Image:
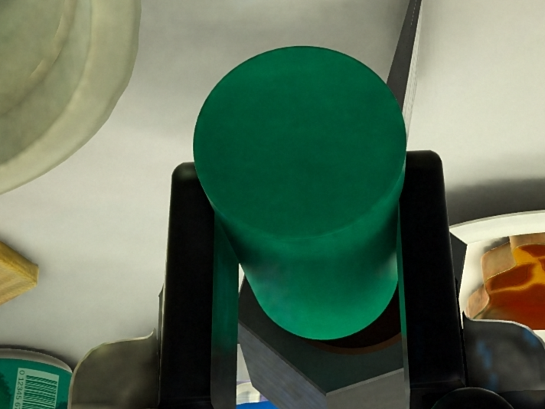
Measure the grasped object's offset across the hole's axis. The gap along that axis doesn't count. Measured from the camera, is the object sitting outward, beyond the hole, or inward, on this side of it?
Inward
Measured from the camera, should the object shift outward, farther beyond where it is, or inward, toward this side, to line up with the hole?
Outward
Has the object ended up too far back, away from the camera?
No
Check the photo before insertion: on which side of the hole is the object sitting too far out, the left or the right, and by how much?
The left, 5.3 mm
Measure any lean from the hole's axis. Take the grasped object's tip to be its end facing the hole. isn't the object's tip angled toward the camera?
no
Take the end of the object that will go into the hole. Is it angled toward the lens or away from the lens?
Away from the lens
